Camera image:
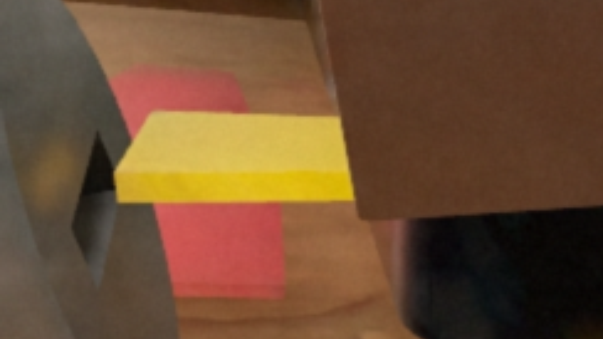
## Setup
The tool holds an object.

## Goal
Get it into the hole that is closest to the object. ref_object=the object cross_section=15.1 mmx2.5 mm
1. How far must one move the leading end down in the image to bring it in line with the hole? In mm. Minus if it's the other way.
+4

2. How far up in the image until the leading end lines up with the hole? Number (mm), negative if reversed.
-4

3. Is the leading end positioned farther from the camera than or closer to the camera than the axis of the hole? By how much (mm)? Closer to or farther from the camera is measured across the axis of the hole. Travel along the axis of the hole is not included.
1 mm closer

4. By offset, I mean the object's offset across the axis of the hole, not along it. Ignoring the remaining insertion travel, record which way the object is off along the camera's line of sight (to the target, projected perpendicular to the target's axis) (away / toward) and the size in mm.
Toward, 1 mm

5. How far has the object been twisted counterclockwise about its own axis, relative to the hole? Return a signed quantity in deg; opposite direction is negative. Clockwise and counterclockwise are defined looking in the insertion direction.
-6

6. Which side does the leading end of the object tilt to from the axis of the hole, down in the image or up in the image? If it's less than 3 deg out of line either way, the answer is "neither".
up

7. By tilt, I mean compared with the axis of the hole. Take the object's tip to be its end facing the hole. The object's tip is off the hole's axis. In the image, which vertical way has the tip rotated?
Up

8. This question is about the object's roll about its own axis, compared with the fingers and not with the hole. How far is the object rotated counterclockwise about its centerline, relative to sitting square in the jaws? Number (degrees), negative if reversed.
-7

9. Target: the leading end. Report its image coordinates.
(135, 154)

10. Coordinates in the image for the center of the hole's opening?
(98, 206)

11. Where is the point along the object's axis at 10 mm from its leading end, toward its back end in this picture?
(265, 156)

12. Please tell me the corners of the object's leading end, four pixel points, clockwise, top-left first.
(150, 110), (154, 138), (118, 202), (114, 172)

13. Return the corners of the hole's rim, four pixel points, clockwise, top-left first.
(97, 129), (121, 188), (98, 290), (70, 227)

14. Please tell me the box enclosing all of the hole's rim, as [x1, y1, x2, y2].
[70, 129, 121, 290]

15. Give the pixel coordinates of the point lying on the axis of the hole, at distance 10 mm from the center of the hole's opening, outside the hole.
(223, 181)

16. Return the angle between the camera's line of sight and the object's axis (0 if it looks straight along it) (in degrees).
78

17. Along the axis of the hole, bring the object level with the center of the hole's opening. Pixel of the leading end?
(80, 165)

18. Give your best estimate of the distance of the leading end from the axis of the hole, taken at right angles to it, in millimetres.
4

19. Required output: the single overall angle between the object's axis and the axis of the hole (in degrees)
13
